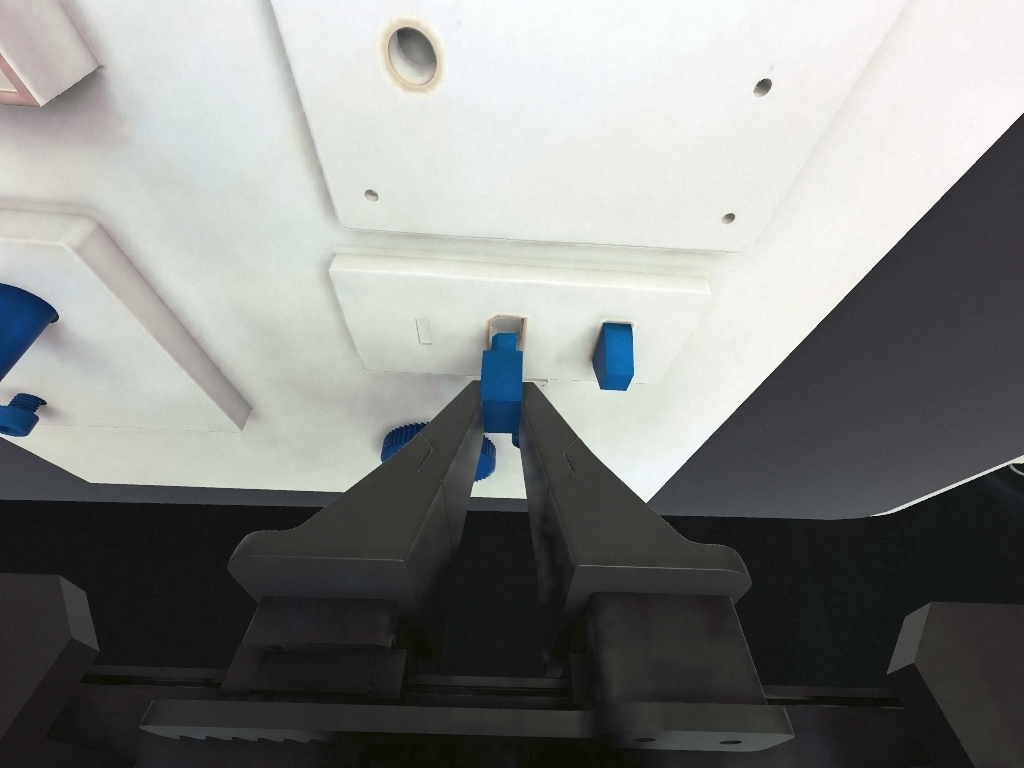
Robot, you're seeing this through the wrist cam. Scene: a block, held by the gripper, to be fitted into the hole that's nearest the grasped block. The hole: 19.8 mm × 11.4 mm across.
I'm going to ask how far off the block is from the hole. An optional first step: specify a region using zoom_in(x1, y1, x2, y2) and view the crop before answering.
zoom_in(400, 280, 610, 490)
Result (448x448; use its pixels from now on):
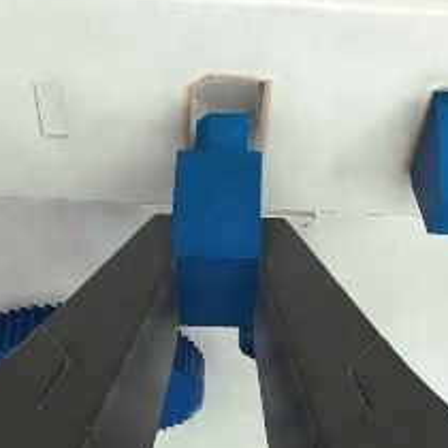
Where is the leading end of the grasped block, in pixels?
[223, 146]
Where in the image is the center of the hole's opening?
[225, 122]
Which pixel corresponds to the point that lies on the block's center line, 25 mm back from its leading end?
[216, 288]
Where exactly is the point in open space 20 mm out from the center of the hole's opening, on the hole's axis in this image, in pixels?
[222, 223]
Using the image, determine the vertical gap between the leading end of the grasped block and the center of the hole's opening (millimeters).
7.5 mm
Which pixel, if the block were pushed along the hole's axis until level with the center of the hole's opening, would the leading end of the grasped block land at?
[224, 110]
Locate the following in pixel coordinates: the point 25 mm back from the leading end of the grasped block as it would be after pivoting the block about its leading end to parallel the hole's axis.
[219, 285]
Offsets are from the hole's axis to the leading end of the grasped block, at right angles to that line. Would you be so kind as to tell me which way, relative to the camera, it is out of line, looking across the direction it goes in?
Toward the camera
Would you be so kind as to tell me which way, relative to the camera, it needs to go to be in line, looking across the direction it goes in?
Away from the camera
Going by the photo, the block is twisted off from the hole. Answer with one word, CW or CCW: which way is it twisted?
CCW
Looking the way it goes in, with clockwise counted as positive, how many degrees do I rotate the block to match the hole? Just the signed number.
+3
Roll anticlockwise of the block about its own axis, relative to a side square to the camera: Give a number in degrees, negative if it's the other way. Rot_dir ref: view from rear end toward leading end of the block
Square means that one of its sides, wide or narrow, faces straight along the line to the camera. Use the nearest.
2
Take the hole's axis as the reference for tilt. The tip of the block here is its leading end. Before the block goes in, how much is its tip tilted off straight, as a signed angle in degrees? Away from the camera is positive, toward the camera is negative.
-2°
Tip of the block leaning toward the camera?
Yes
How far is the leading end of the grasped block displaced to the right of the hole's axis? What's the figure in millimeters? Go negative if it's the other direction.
-0.2
